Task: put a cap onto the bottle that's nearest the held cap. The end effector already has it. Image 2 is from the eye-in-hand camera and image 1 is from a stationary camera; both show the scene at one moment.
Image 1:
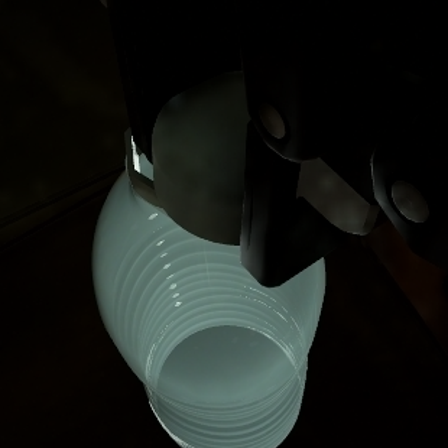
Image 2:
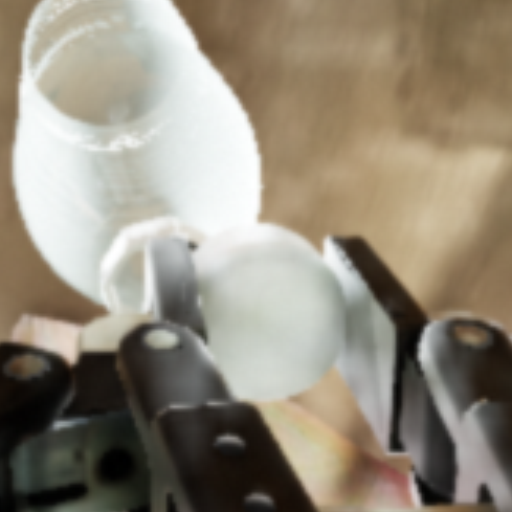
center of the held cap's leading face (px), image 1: x=236, y=177
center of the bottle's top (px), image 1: x=184, y=142
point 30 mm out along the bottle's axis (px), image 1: x=163, y=26
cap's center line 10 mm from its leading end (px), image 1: x=241, y=138
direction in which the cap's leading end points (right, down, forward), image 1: [0.06, 0.51, 0.86]
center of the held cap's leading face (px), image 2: x=253, y=299
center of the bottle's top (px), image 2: x=166, y=292
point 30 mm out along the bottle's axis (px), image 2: x=189, y=389
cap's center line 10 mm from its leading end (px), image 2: x=264, y=320
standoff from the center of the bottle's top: 5.0 mm
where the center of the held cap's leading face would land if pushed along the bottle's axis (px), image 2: x=247, y=285
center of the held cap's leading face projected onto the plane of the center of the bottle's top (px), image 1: x=237, y=192
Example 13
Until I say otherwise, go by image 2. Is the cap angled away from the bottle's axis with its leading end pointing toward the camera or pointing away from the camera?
away
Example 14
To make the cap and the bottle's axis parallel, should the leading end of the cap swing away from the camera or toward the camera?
toward
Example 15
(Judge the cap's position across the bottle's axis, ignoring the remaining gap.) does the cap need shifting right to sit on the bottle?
no
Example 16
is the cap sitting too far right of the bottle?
yes
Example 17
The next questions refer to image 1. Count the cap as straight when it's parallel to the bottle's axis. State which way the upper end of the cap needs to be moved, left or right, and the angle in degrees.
Left, 7.1 degrees
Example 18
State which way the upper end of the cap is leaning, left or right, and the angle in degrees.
Right, 7.1 degrees
